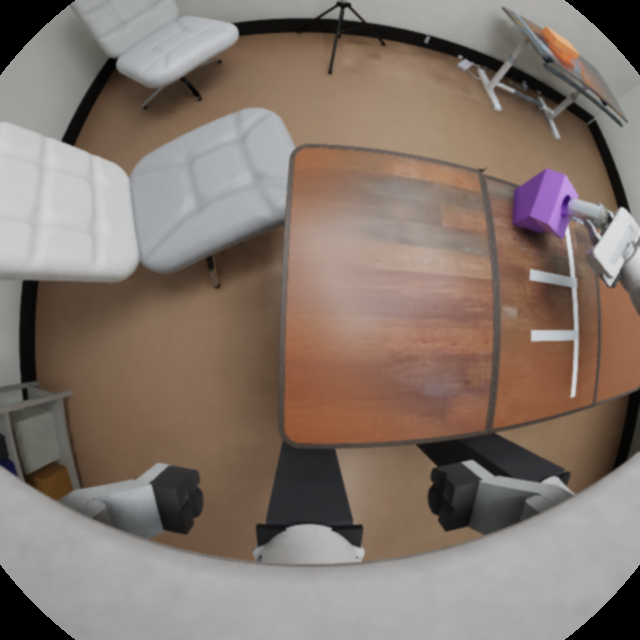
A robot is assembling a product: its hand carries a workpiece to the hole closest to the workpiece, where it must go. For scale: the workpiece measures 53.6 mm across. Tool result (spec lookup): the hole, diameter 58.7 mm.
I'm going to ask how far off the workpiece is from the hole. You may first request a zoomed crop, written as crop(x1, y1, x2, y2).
crop(530, 160, 630, 260)
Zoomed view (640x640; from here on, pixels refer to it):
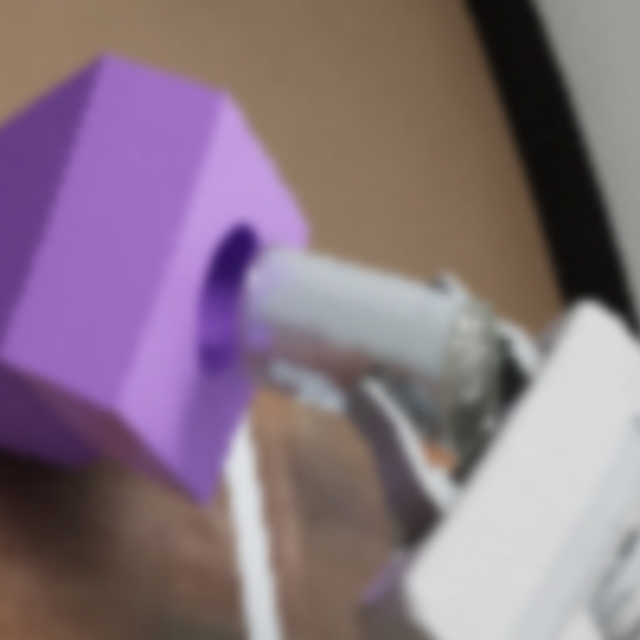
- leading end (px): [267, 315]
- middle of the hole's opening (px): [229, 300]
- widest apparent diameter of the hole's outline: 156 px
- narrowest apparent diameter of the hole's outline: 57 px
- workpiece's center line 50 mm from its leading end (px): [383, 350]
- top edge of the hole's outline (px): [247, 224]
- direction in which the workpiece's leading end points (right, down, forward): [-0.24, -0.46, 0.86]
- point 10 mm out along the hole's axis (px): [251, 310]
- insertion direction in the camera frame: [-0.33, -0.55, 0.77]
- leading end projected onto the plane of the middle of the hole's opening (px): [229, 298]
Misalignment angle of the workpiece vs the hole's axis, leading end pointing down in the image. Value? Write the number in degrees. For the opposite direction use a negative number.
7
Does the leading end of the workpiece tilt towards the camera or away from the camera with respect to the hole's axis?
away
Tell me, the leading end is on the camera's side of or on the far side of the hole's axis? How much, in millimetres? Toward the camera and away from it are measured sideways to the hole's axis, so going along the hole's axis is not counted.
Can't tell exactly from this view: somewhere between 22 mm to the camera's side and 5 mm to the far side. A closer look or another angle would help.
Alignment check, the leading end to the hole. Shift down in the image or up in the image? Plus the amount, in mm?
Unclear from this view: somewhere between 3 mm up and 7 mm down. A closer look or another angle would help.
